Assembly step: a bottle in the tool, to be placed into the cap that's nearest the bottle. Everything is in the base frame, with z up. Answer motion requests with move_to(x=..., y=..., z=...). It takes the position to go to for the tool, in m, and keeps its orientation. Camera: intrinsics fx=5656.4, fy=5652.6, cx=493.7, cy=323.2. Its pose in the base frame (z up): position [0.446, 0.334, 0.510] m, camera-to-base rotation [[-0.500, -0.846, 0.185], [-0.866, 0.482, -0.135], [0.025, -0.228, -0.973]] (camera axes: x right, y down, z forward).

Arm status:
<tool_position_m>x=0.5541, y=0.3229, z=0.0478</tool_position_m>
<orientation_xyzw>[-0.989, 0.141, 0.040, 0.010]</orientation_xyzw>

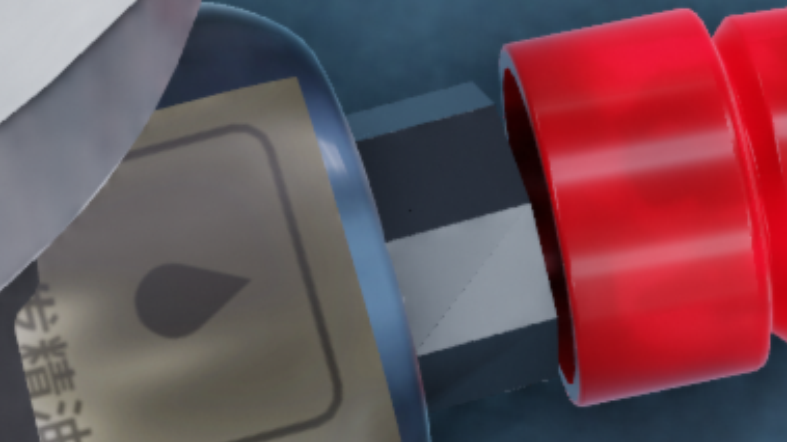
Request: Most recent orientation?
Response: [-0.989, 0.141, 0.040, 0.010]
